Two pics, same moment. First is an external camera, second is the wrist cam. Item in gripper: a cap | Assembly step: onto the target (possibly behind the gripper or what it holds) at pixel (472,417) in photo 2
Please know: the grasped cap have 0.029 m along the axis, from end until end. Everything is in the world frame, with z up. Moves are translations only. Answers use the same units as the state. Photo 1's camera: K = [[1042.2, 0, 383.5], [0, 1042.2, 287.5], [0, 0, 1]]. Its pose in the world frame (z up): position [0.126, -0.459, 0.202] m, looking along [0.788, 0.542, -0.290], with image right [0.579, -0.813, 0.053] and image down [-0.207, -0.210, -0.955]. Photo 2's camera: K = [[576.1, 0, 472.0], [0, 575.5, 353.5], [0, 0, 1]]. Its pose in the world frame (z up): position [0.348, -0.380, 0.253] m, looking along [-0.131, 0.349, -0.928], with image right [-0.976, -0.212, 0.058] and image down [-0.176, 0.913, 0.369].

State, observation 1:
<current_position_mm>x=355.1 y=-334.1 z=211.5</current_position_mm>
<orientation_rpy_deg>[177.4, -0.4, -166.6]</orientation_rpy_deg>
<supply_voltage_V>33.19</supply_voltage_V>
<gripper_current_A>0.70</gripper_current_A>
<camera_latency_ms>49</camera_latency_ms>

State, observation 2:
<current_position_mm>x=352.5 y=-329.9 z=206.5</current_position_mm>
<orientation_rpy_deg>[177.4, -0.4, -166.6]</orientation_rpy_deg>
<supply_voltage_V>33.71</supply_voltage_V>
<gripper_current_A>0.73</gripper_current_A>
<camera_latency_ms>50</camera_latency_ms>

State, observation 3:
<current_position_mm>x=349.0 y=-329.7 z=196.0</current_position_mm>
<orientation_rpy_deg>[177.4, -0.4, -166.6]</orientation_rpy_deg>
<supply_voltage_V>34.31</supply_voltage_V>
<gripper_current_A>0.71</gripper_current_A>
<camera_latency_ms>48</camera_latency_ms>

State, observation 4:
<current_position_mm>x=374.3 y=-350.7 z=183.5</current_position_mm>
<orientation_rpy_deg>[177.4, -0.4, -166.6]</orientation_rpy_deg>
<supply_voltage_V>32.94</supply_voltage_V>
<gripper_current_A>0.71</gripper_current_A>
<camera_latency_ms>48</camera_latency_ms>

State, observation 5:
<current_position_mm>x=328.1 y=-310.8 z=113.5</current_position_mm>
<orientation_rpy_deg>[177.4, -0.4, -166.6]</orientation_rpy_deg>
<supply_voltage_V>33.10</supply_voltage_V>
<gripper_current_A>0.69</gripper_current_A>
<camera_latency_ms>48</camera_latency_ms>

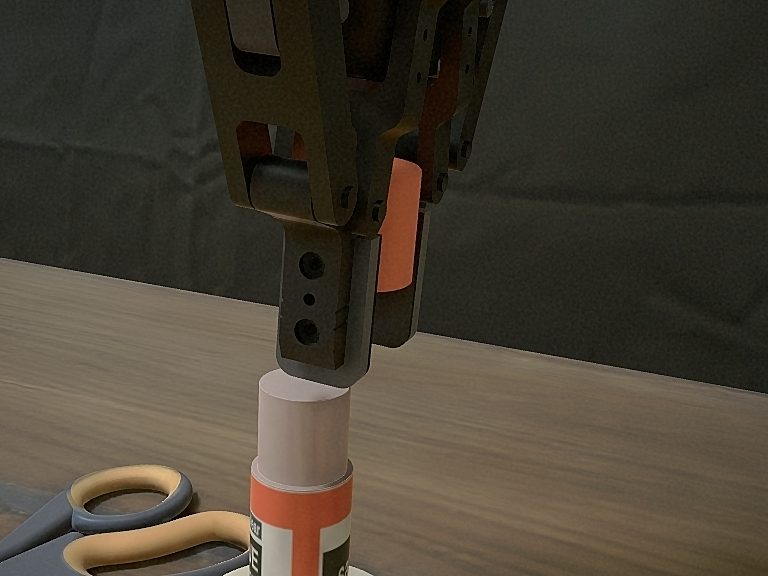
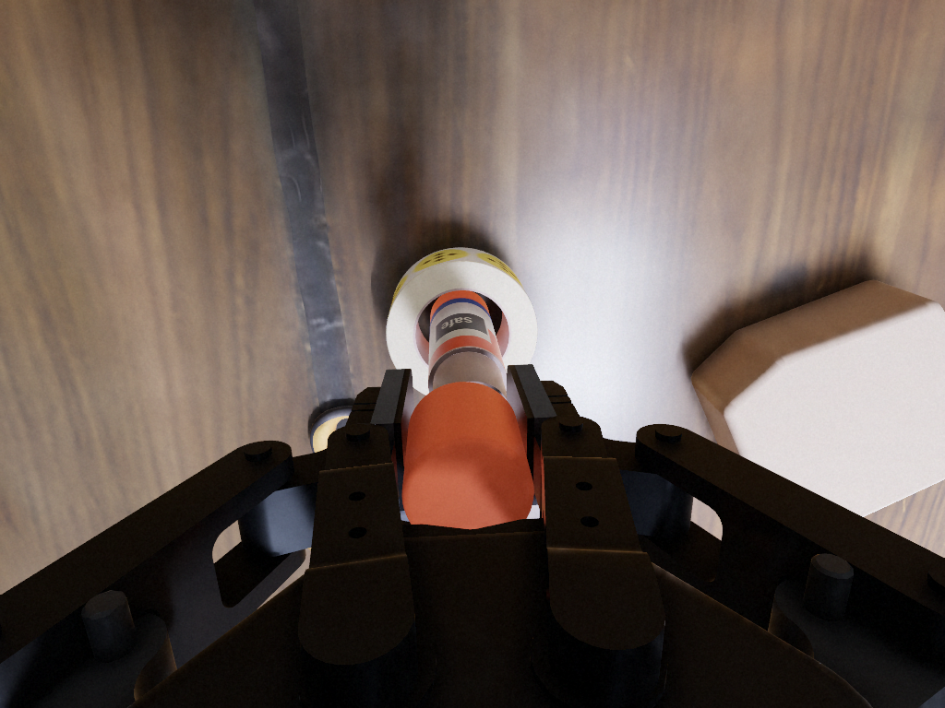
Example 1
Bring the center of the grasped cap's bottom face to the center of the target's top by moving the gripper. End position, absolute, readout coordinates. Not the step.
x=321.8 y=-300.1 z=83.5
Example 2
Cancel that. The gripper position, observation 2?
x=352.5 y=-329.9 z=206.5
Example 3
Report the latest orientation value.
[177.4, -0.4, -166.6]
